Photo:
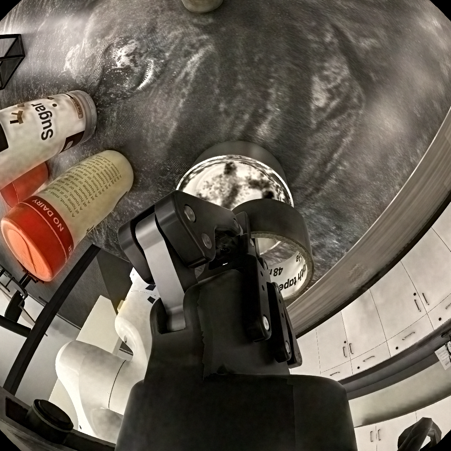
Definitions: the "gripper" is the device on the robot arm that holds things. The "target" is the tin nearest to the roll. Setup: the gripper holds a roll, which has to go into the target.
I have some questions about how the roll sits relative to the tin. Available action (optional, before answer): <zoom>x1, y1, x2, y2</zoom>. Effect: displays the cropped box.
<zoom>160, 110, 440, 390</zoom>
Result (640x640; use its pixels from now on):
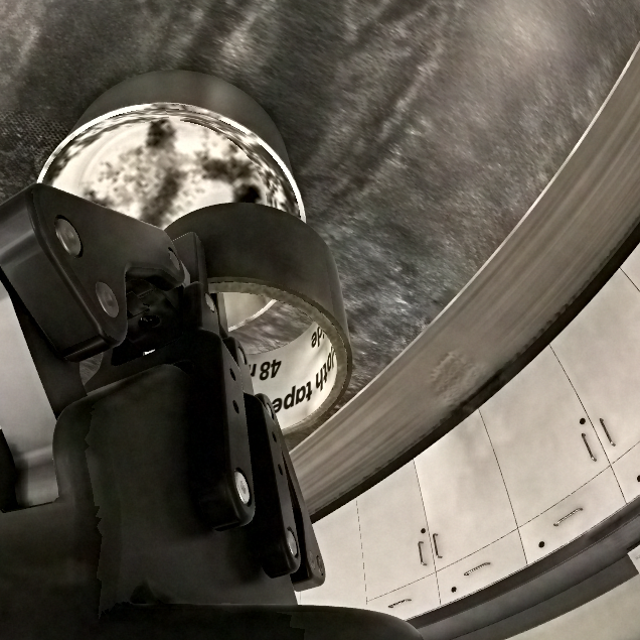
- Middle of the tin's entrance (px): [165, 239]
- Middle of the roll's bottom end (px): [239, 291]
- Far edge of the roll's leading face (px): [230, 360]
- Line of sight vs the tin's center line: 33.2°
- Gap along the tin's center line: 0.0047 m
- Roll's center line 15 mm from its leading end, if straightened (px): [240, 314]
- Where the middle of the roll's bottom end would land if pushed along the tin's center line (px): [239, 284]
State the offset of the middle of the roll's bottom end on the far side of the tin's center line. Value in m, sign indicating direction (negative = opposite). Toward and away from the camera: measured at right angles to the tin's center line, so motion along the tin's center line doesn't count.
0.0213
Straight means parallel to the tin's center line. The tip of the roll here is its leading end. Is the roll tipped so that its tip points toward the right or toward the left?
Its tip points toward the right.
